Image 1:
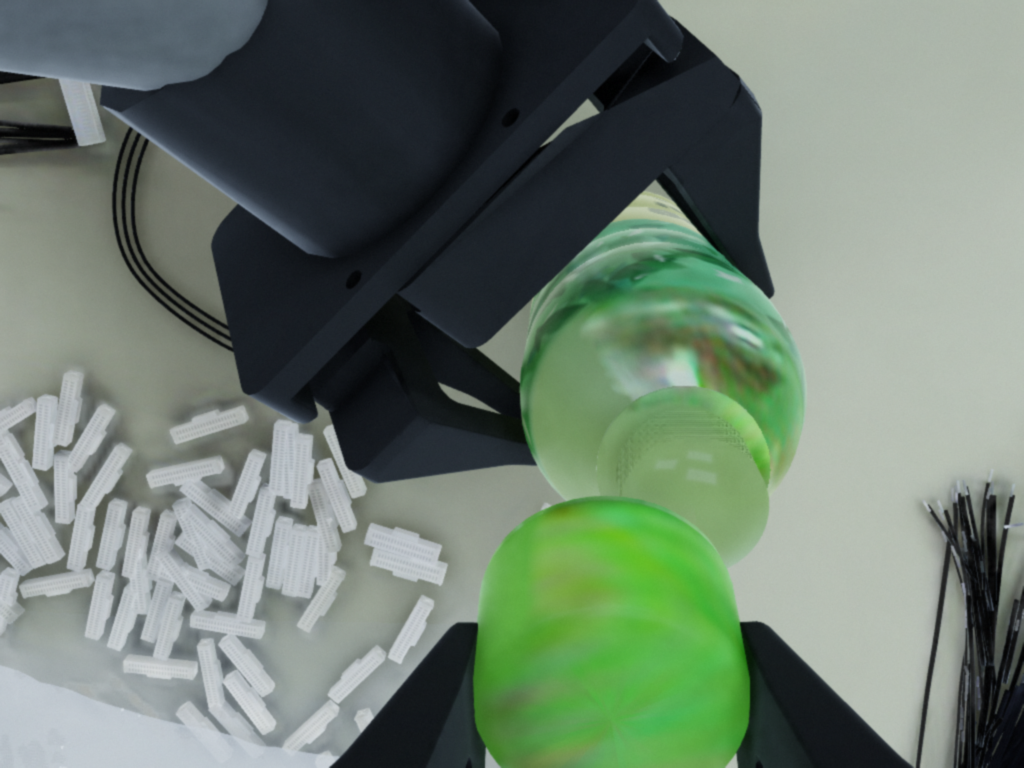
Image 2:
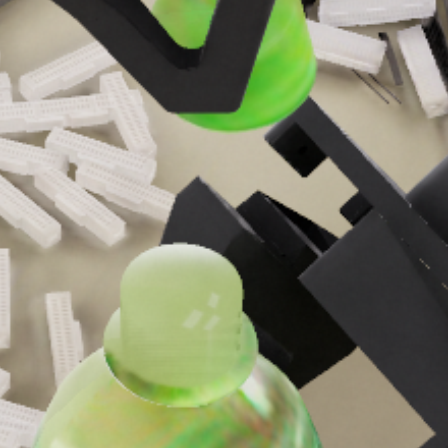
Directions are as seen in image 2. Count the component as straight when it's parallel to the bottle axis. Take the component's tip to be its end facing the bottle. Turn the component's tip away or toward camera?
away
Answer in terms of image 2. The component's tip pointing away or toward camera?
toward
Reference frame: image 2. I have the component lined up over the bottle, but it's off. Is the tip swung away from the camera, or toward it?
Toward the camera.
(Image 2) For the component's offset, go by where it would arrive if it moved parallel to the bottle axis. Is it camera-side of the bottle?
No.
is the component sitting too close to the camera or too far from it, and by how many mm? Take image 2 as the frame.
too far from the camera, 14.7 mm
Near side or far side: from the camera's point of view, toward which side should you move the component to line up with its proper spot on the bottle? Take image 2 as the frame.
Near side
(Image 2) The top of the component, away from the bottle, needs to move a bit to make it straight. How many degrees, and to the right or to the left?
11° to the right
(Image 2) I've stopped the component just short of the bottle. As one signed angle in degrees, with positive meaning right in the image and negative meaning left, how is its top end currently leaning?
-11°
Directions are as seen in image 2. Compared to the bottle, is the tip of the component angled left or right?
Right.
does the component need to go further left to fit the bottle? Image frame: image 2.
yes
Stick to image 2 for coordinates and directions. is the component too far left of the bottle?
no
